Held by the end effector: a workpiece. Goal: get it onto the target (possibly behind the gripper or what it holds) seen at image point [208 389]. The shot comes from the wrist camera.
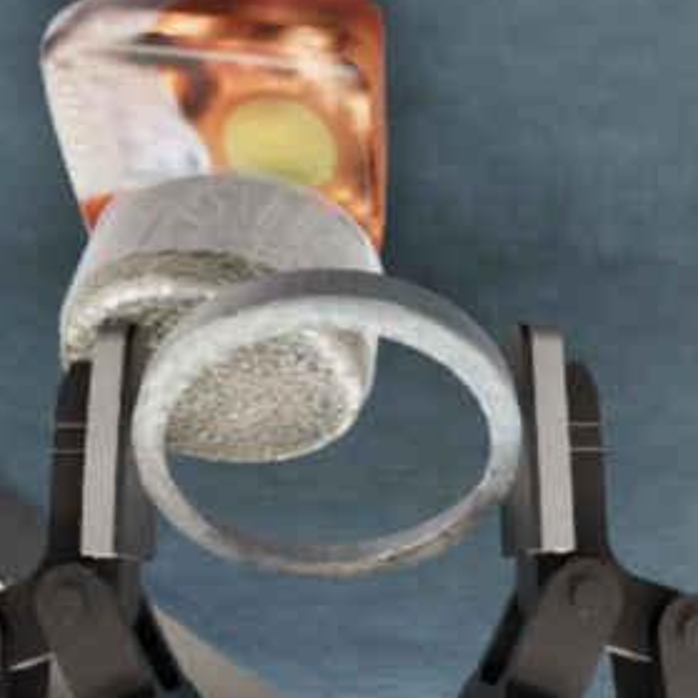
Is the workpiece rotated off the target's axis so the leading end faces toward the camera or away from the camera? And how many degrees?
Away, 16 degrees

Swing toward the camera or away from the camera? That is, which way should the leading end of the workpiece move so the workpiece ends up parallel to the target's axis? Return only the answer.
Toward

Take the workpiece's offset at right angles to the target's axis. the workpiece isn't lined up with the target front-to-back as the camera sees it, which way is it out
forward, toward the camera

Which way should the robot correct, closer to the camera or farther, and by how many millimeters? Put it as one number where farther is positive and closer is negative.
+8.8 mm

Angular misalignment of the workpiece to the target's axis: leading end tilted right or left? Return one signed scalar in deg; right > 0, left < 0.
-3

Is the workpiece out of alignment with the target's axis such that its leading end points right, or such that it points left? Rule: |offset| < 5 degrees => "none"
none

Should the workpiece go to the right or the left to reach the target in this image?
The left

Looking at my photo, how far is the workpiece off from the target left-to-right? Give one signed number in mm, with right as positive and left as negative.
+21.4 mm

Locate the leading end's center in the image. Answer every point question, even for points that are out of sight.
[327, 429]

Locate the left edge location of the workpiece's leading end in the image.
[139, 405]

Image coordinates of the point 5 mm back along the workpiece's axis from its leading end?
[327, 451]

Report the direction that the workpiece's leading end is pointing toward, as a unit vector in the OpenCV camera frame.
[-0.10, -0.72, 0.69]

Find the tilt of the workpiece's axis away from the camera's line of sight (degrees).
44 degrees

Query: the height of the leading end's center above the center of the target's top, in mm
9.5 mm

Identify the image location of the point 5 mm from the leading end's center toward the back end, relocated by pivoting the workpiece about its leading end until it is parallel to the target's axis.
[324, 456]

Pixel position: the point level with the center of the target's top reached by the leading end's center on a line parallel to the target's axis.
[333, 382]
